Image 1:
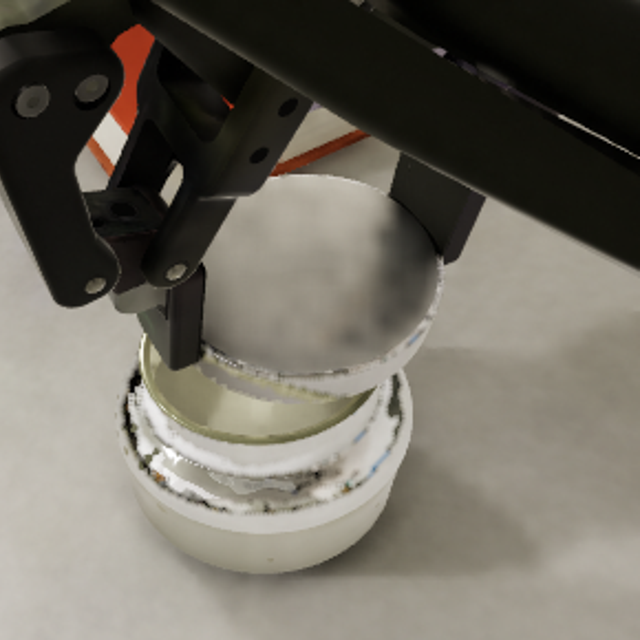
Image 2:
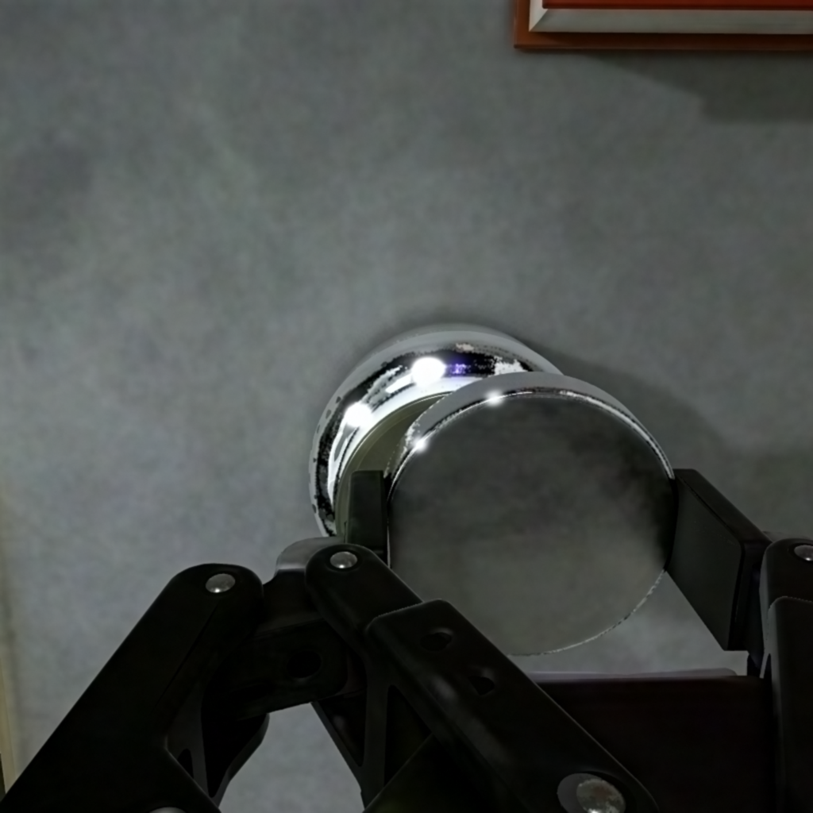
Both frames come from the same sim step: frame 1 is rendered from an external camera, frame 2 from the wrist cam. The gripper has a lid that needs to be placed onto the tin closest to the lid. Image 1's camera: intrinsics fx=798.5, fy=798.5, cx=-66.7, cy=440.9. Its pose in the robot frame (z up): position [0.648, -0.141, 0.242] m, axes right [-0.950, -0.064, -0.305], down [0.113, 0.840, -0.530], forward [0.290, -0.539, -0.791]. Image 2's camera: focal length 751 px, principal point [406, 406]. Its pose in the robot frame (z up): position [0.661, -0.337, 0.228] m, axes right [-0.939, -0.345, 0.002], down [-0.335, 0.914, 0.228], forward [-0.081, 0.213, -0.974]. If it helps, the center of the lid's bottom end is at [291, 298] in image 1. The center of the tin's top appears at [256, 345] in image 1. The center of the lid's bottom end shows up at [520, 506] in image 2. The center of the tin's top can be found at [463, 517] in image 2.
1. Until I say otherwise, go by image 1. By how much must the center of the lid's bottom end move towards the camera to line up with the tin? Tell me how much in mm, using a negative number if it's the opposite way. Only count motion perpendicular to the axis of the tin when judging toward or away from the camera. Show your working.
Image 1: leading end at [291, 298], tin at [256, 345]
Image 2: leading end at [520, 506], tin at [463, 517]
Let g be the gap along the axis, d the offset away from image 1's camera, and s the offset to the right in image 1
s ≈ 7.9 mm
In image 1 it looks 11.9 mm out along the axis: 0.62 g + 0.78 d - 0.02 s = 11.9
In image 2 it looks 0.0 mm out along the axis: 0.38 g - 0.68 d + 0.63 s = 0.0
Solving: g = 6.0 mm, d = 10.7 mm
So: +10.7
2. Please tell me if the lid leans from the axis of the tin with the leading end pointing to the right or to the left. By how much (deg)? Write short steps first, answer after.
Leading end at [291, 298]
10 mm back along its center line: [296, 274]
If it were straight, that would be at [293, 271]
The difference has a component of 3.4 px to the right
At about 4.39 px/mm, that's 3.4 / 4.39 = 0.8 mm
Its back end leans asin(0.8 / 10) = 5° that way, so its leading end points to the left
So: left, 5°
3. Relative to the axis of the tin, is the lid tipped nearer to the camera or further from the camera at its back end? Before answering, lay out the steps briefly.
Leading end at [291, 298]
10 mm back along its center line: [296, 274]
If it were straight, that would be at [293, 271]
The difference has a component of 2.4 px nearer to the camera
At about 2.99 px/mm, that's 2.4 / 2.99 = 0.8 mm
Its back end leans asin(0.8 / 10) = 5° that way, so its leading end points further from the camera
So: nearer
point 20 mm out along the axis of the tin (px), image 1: [257, 294]
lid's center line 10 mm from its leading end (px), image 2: [529, 528]
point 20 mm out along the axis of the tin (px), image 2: [471, 553]
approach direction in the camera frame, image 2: [0.00, -0.23, 0.97]
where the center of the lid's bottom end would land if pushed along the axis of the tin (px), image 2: [517, 497]
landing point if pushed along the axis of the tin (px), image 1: [290, 313]
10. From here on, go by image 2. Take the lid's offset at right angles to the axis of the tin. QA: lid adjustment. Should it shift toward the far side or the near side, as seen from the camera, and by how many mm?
Far side, 1.1 mm
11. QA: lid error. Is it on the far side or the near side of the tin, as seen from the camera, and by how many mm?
Near side, 1.1 mm
